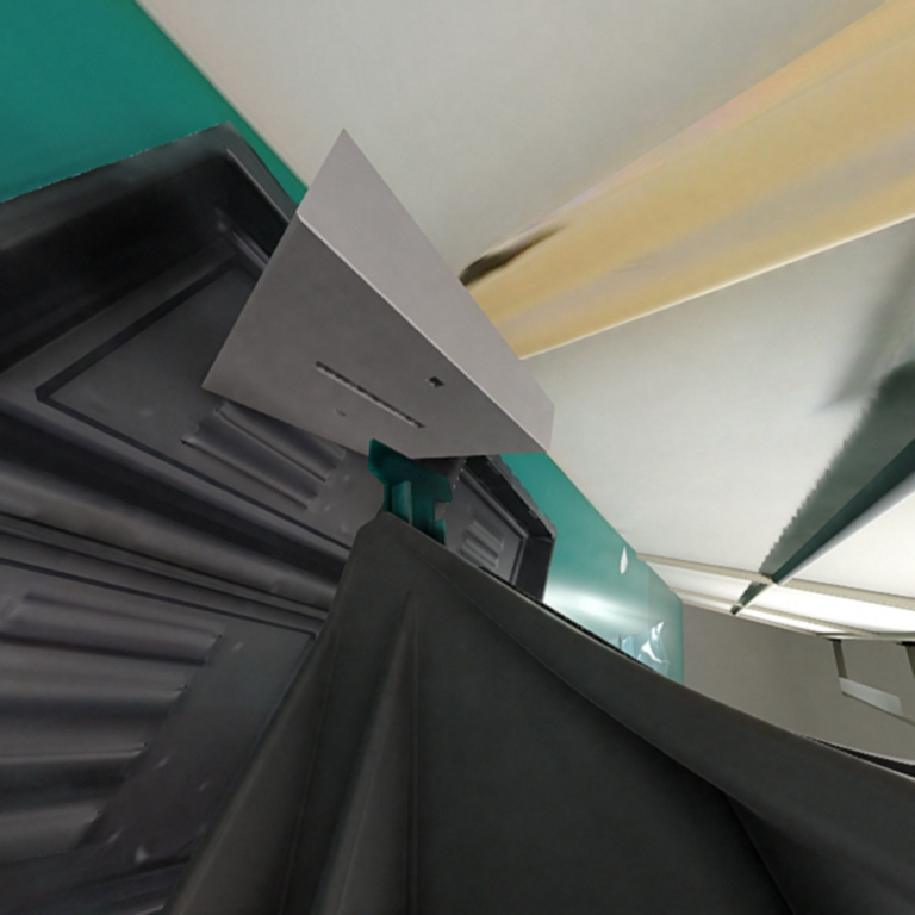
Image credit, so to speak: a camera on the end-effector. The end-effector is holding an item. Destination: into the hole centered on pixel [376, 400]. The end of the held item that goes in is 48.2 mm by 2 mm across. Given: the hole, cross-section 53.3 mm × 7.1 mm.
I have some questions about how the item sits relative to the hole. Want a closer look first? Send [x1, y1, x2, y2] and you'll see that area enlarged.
[290, 250, 640, 600]
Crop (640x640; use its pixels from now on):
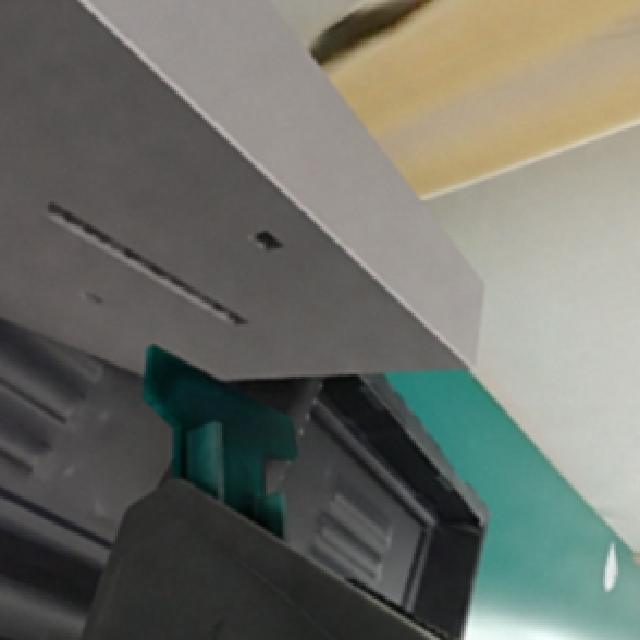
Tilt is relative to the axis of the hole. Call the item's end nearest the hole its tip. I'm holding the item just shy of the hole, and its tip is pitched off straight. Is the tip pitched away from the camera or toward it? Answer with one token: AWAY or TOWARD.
AWAY
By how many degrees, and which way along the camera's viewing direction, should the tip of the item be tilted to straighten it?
18° toward the camera
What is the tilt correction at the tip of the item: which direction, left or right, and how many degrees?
Right, 13°
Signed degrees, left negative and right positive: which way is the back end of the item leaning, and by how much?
+13°
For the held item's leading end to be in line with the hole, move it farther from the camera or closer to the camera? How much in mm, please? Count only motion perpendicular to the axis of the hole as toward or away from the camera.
Closer, 2.3 mm
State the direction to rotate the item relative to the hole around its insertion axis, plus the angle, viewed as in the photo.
counterclockwise, 4°
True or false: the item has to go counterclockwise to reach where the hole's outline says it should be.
True.
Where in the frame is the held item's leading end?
(230, 386)
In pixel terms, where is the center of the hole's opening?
(159, 275)
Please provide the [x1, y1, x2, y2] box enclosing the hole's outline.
[37, 202, 250, 325]
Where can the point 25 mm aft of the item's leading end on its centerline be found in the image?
(233, 489)
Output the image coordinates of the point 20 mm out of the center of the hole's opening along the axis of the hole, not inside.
(132, 354)
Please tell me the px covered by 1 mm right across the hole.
4.5
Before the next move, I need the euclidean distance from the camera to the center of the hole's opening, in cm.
12.1 cm
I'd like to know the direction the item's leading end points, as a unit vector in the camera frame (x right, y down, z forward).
[-0.10, -0.86, 0.49]
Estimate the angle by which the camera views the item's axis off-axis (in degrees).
61°
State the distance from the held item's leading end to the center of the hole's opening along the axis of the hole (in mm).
20.3 mm
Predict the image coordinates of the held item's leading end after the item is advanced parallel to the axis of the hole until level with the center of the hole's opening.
(251, 309)
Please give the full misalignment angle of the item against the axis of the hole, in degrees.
22°
